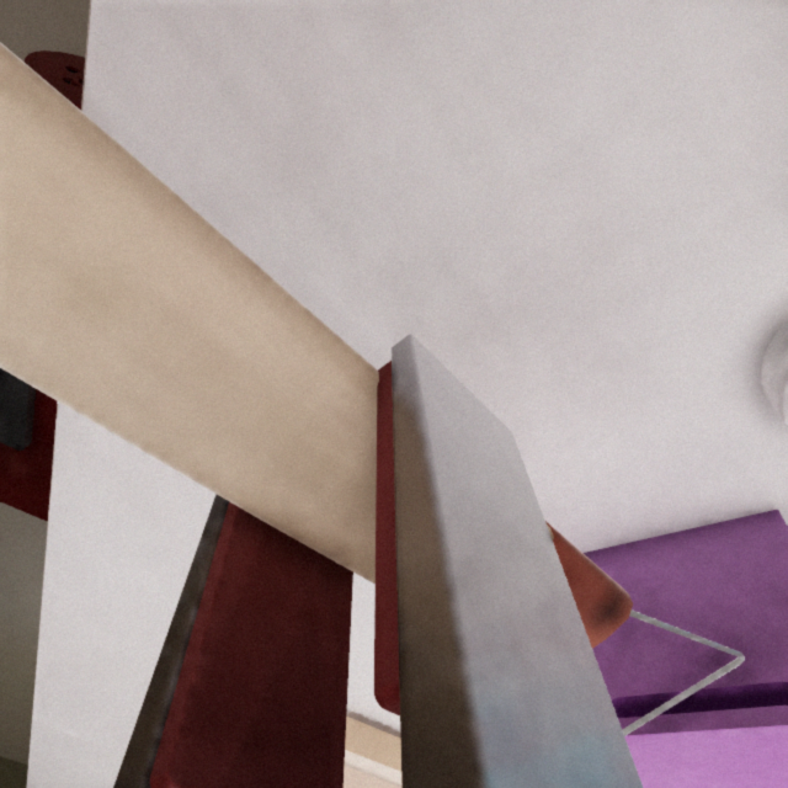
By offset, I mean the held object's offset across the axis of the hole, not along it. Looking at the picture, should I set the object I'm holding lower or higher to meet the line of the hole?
higher

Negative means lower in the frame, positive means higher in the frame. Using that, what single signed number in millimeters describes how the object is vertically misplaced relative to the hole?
-2.9 mm

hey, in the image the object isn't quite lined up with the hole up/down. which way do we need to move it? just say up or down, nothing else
up

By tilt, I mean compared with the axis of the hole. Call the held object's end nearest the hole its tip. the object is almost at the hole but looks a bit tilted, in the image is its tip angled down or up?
its tip is angled up.

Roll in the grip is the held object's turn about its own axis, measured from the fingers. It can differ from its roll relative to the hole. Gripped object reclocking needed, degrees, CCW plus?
-13.1°

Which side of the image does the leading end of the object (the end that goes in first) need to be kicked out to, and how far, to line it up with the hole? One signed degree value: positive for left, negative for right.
8.9°

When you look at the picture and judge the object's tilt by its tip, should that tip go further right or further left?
The tip should go further left.

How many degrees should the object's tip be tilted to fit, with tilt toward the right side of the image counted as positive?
-8.9°

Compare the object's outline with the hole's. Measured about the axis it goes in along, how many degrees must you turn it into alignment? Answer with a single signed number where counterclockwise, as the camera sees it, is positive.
-20.3 degrees

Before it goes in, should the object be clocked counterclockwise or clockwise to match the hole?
clockwise

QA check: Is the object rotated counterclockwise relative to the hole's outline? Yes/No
Yes

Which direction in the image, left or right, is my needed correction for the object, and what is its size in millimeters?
Right, 5.0 mm

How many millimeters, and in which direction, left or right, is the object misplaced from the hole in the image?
5.0 mm, left
